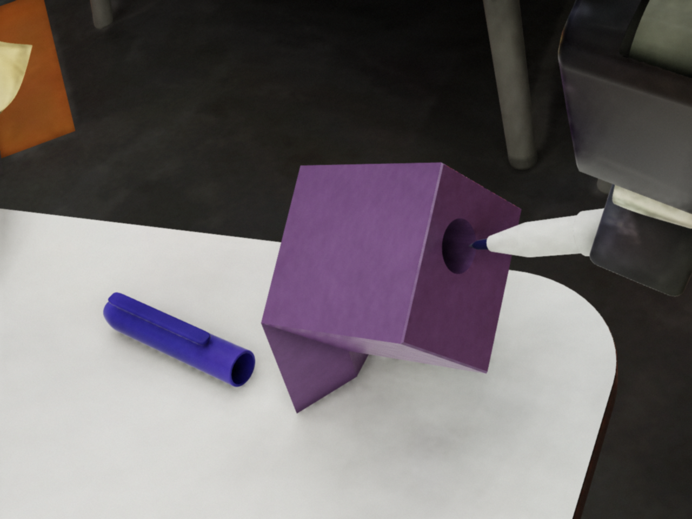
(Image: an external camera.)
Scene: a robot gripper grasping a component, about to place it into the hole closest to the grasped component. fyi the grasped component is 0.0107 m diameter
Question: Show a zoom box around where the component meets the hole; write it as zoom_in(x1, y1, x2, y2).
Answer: zoom_in(440, 160, 630, 350)
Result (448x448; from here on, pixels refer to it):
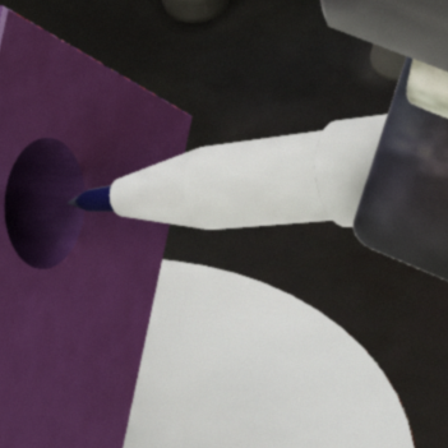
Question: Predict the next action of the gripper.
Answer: Tilt the component's back end 8 deg toward the bottom of the picture, pivoting on its leading end. Then guide it straight in.
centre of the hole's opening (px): (45, 203)
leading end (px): (66, 203)
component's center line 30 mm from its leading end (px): (309, 177)
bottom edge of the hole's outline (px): (42, 269)
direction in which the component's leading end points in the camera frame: [-0.73, 0.08, 0.68]
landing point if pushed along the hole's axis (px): (44, 202)
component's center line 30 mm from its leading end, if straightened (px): (306, 216)
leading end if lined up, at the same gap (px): (67, 204)
